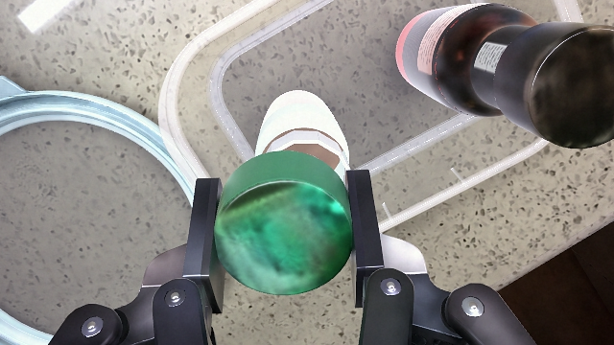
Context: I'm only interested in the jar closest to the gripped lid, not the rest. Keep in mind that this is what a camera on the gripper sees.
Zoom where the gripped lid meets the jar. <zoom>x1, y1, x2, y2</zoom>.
<zoom>160, 50, 400, 290</zoom>
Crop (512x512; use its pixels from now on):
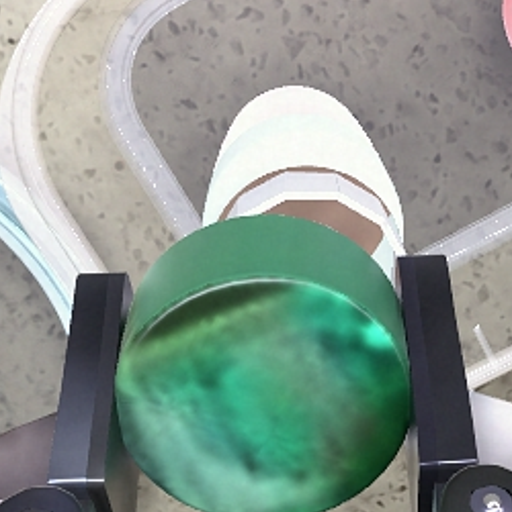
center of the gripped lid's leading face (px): (266, 339)
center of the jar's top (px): (309, 288)
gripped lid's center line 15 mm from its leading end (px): (264, 399)
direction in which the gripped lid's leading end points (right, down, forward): [-0.02, -0.48, 0.88]
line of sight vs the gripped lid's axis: 33 degrees
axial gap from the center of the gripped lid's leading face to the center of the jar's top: 0.0289 m
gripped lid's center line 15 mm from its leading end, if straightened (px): (265, 381)
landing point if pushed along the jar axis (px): (267, 276)
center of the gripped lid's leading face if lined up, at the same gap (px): (315, 352)
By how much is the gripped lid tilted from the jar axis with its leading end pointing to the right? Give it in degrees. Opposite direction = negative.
1
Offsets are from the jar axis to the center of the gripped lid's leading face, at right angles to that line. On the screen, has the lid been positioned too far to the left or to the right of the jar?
It has been positioned too far to the left.
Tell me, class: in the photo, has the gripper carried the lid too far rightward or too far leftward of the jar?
It has carried it too far leftward.
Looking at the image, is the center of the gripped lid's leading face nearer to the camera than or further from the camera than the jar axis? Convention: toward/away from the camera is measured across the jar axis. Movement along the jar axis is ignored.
nearer
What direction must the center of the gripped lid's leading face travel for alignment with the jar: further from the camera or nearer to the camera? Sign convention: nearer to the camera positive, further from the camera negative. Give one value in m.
-0.0025
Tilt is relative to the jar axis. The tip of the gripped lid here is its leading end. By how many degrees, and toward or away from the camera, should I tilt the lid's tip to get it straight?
11 degrees, away from the camera.
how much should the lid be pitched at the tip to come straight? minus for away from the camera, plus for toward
-11°
